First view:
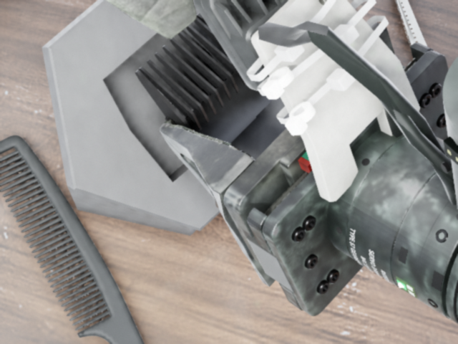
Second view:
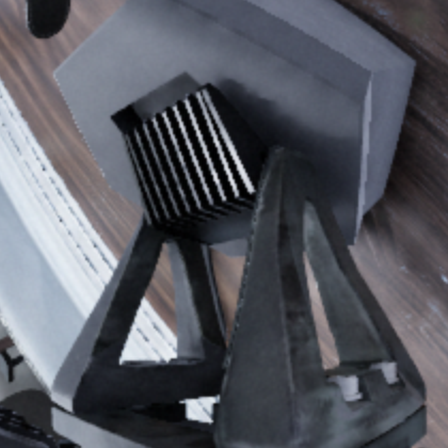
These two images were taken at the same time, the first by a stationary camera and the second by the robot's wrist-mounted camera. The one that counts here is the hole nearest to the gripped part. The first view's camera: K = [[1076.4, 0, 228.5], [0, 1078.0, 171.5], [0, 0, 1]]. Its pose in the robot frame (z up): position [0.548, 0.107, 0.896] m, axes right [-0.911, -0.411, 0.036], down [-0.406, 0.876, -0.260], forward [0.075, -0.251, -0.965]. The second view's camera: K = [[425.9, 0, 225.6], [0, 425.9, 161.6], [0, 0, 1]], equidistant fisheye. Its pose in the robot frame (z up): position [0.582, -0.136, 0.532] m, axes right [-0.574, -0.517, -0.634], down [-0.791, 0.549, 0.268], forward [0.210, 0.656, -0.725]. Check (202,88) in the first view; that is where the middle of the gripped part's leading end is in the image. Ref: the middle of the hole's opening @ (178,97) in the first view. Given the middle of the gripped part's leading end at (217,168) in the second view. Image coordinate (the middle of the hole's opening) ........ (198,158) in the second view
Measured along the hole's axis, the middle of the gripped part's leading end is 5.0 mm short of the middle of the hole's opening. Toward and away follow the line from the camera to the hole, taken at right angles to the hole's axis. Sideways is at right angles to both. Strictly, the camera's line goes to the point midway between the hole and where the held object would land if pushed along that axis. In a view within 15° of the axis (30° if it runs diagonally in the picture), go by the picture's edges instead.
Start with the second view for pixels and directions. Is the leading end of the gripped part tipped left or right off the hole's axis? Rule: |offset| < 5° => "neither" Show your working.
Leading end at (217,168)
10 mm back along its center line: (205,190)
If it were straight, that would be at (204,191)
The difference has a component of 0.2 px right
At about 3.27 px/mm, that's 0.2 / 3.27 = 0.1 mm
Its rear end leans asin(0.1 / 10) = 1° that way, so its leading end points left
So: neither
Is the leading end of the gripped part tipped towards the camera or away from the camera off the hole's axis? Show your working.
If it were straight, the gripped part would be seen about 54° from end-on
It's seen about 48° from end-on
Its rear end leans 54 - 48 = 6° towards the camera, so its leading end points away from the camera
So: Away
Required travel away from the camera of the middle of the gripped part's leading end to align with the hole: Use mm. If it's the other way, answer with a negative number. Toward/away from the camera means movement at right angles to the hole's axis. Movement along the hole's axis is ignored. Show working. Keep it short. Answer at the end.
The second view: leading end at (217,168), hole at (198,158)
The first view: leading end at (202,88), hole at (178,97)
Let g be the gap along the axis, d the offset away from the second view's camera, and s the offset to the right in the second view
s ≈ 7.2 mm
In the second view it looks -0.5 mm out along the axis: 0.81 g + 0.59 d - 0.02 s = -0.5
In the first view it looks -5.6 mm across the axis (down is positive): 0.97 d + 0.24 s = -5.6
Solving: g = 5.1 mm, d = -7.6 mm
So: +7.6
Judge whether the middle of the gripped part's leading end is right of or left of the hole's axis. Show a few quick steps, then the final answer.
Leading end at (217,168), hole at (198,158)
Gap along the axis ≈ 5.0 mm
Pushed straight in, it lands at (223,158)
Its miss has a component of 21.5 px right
Scale that way ≈ 2.99 px/mm
Offset = 21.5 / 2.99 = 7.2 mm
So: Right
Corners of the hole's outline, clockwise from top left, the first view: (94,86), (184,9), (258,106), (173,183)
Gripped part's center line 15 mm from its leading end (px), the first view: (215,86)
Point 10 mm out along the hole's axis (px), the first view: (186,98)
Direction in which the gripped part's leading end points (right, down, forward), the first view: [-0.40, -0.02, 0.92]
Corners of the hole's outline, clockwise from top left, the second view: (103,120), (196,64), (307,201), (200,221)
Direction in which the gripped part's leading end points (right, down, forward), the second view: [0.36, -0.64, 0.68]
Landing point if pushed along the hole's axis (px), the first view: (198,87)
